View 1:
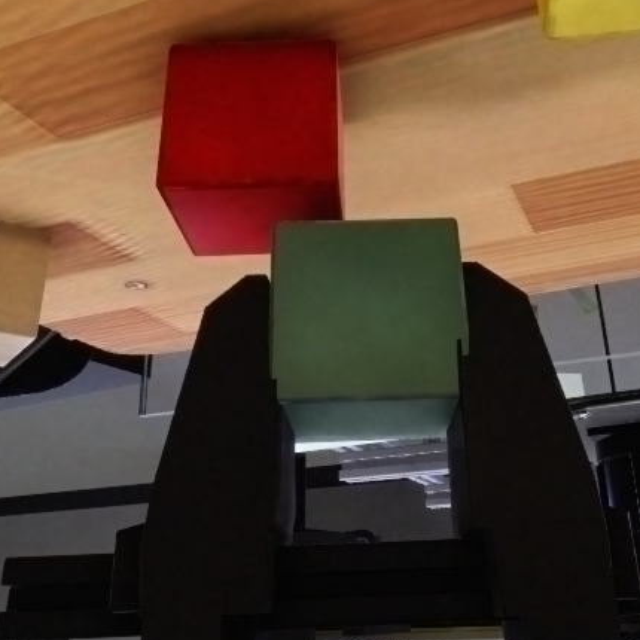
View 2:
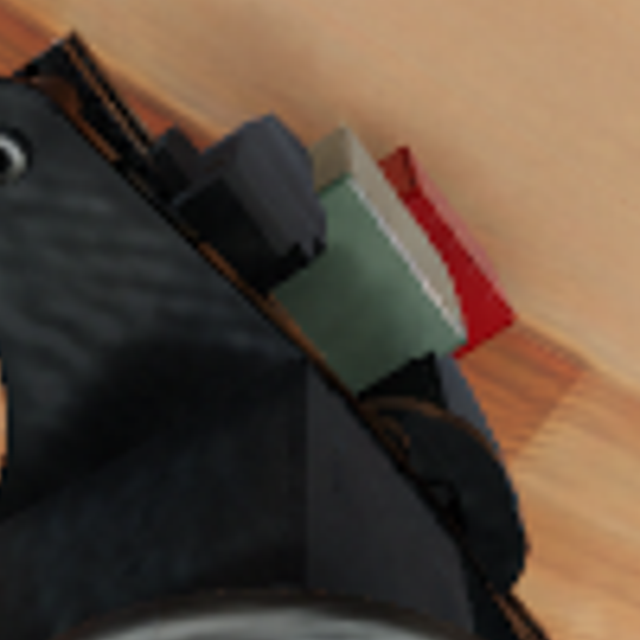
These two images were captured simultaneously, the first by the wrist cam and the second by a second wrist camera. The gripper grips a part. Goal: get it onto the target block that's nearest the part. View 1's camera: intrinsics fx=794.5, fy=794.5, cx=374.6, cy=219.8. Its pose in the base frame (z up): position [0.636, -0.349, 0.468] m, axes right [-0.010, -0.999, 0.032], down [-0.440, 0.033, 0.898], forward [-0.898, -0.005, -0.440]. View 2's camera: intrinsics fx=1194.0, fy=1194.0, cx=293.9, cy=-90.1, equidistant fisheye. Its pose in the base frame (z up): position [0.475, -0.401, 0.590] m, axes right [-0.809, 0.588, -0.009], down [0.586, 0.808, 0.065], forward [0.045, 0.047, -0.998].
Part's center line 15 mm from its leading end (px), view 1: [367, 340]
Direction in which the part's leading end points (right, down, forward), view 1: [-0.04, -0.89, 0.45]
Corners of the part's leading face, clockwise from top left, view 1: [270, 220], [458, 215], [440, 285], [285, 290]
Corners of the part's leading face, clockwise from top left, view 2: [188, 221], [345, 120], [449, 268], [294, 363]
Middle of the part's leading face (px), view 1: [364, 256]
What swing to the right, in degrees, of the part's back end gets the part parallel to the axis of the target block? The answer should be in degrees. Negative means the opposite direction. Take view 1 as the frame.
-0.4
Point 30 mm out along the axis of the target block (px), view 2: [413, 387]
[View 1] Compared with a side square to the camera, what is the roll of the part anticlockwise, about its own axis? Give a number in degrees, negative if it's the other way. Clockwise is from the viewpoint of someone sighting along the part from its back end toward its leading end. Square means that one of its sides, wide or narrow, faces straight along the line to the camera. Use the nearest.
-1.4
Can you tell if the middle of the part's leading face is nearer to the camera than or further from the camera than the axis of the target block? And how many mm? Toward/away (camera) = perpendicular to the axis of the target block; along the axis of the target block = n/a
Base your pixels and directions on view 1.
4.0 mm nearer
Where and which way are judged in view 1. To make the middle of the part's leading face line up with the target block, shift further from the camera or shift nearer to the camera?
Further
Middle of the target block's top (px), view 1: [258, 224]
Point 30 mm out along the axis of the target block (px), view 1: [252, 390]
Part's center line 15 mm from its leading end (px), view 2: [319, 281]
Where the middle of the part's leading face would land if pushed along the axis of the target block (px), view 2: [319, 229]
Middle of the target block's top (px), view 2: [397, 306]
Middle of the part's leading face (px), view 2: [319, 246]
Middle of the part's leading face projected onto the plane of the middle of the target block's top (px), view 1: [362, 214]
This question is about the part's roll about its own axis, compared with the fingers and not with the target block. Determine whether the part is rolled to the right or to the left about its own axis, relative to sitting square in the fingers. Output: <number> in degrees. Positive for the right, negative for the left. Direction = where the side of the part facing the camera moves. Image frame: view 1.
1.0
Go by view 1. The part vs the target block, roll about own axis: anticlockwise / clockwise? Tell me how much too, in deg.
1.9° clockwise
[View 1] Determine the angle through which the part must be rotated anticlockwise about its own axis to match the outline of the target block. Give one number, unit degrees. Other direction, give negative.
1.9
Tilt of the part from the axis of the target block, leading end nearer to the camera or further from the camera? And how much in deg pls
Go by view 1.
0.6° further
